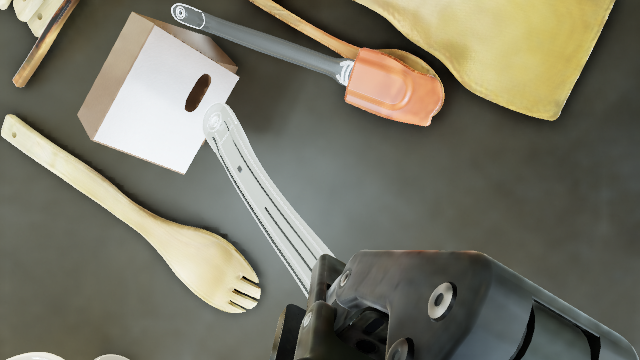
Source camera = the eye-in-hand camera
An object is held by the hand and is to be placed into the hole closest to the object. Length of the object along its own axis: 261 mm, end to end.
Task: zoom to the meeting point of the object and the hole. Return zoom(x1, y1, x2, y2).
zoom(140, 30, 320, 210)
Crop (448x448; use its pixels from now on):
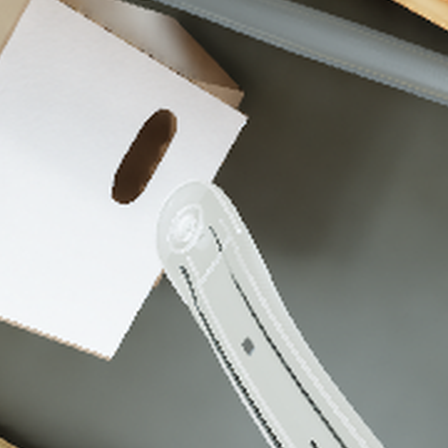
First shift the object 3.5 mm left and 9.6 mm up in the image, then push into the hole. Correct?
No. Swing the object's tail end 5° right and 10° up in the image, pivoting on its leading end. Then make that move, and slide it straight in.
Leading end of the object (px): [172, 199]
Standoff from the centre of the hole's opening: 6.3 mm
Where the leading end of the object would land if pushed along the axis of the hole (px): [162, 191]
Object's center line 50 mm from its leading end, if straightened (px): [264, 271]
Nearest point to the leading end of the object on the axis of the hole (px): [153, 164]
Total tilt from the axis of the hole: 12°
